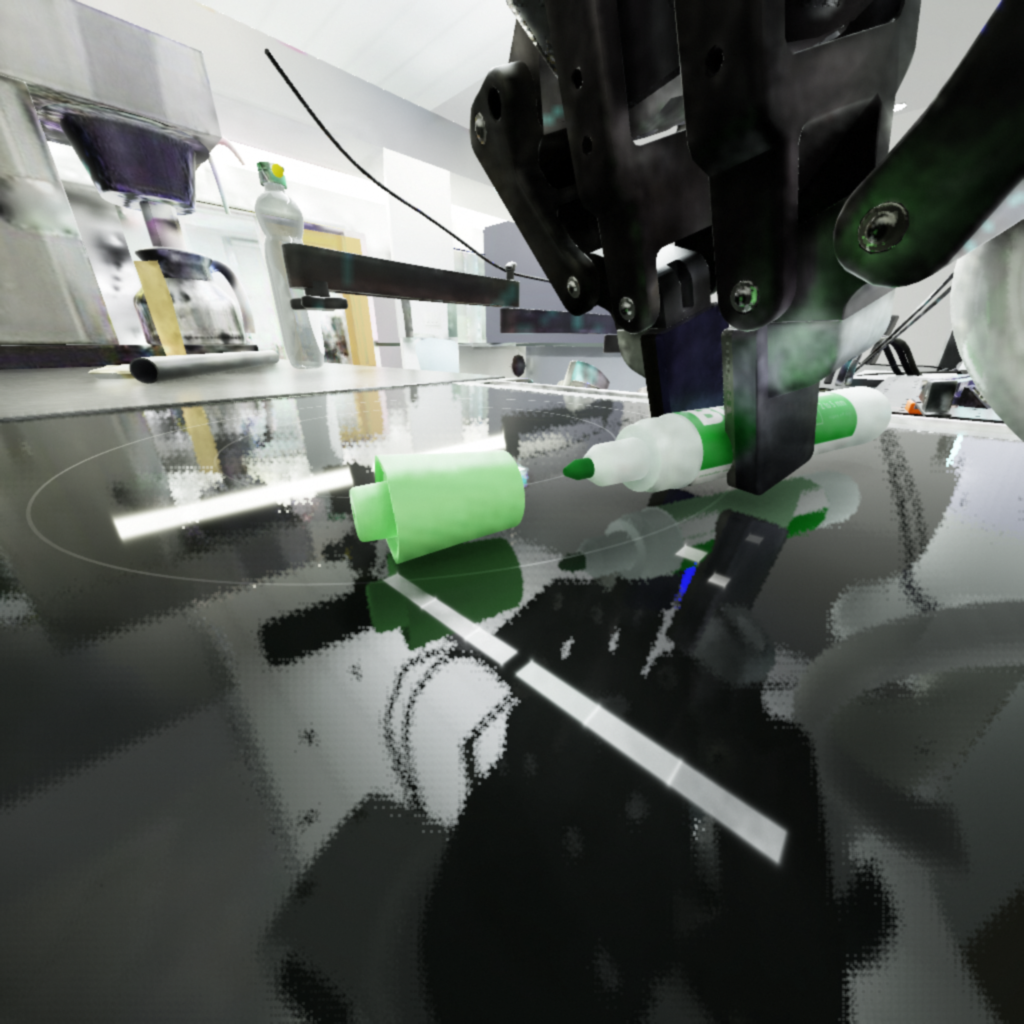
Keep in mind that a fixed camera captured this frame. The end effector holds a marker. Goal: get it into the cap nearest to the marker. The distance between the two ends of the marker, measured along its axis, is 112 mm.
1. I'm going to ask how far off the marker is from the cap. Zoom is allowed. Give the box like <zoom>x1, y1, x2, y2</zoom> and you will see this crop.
<zoom>430, 340, 690, 600</zoom>
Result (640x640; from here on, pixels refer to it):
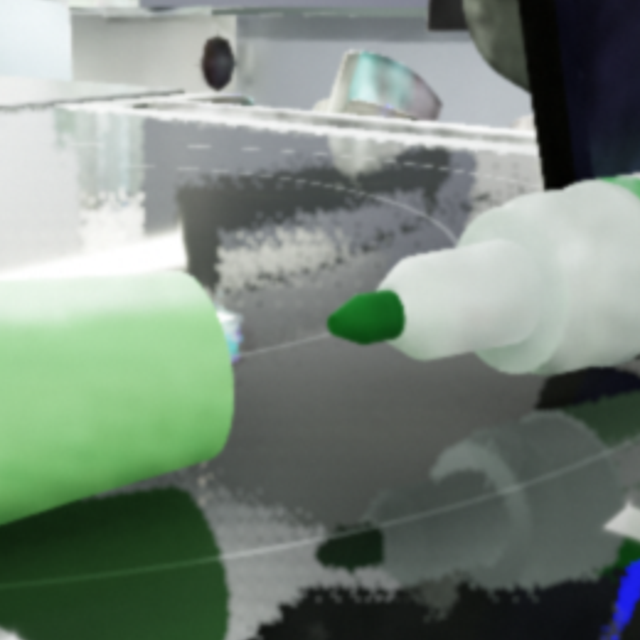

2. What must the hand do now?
It's lined up and straight, so slide it straight in.
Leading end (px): x=331, y=325
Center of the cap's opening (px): x=188, y=366
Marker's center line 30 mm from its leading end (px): x=591, y=275
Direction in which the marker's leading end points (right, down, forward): [-0.89, 0.20, -0.41]
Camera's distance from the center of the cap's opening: 7.8 cm
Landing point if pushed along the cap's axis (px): x=192, y=348
